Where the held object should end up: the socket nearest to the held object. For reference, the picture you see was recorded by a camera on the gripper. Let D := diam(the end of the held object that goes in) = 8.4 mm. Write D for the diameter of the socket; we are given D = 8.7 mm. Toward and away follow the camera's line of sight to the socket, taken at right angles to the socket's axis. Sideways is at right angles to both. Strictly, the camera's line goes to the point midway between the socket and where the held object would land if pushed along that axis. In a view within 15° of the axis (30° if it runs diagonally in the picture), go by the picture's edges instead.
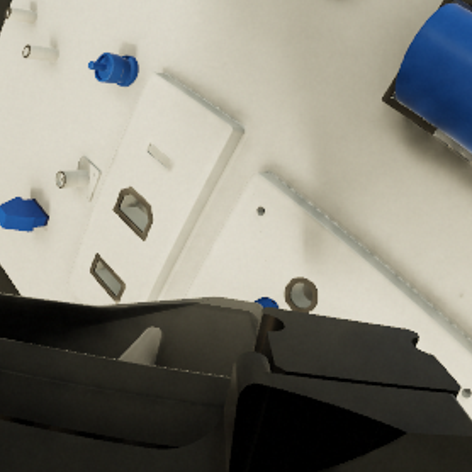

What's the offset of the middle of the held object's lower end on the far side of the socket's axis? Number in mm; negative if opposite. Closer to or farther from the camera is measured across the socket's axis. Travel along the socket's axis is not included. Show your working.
Leading end at (266, 310), socket at (301, 295)
Gap along the axis ≈ 26.4 mm
Pushed straight in, it lands at (308, 293)
Its miss has a component of 7.7 px toward the camera
Scale that way ≈ 2.6 px/mm
Offset = 7.7 / 2.6 = 3.0 mm
So: -3.0
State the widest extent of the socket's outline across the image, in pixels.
26 px
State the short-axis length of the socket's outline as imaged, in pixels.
23 px
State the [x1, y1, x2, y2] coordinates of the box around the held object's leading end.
[253, 296, 280, 324]
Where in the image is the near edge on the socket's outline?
(311, 291)
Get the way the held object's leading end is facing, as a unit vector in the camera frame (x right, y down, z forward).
[0.42, -0.24, 0.88]
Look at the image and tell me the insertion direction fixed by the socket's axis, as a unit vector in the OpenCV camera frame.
[0.56, -0.18, 0.81]
